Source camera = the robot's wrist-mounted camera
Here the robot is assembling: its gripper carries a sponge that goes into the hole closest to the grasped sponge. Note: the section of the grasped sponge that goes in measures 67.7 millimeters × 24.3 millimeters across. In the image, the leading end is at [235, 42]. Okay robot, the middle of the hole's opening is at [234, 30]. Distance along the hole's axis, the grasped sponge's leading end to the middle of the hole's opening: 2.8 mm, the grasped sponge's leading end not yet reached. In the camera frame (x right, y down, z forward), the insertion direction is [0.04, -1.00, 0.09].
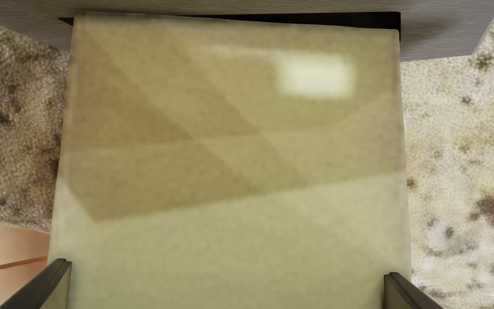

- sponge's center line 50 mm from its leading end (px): [227, 271]
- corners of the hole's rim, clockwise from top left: [55, 17], [402, 11], [400, 42], [109, 44]

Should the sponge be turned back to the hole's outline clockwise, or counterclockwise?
counterclockwise
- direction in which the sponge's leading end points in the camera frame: [0.03, -0.95, 0.31]
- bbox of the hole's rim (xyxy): [55, 11, 402, 44]
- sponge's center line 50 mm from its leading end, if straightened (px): [226, 270]

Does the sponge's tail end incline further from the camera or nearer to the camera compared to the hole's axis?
nearer

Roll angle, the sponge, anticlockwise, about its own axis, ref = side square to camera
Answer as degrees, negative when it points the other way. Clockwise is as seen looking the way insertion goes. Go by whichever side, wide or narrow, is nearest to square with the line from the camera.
-3.2

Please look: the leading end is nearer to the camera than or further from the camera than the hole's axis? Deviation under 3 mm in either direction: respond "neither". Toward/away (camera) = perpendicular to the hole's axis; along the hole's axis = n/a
neither
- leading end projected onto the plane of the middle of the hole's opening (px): [235, 30]
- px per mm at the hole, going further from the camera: 1.0
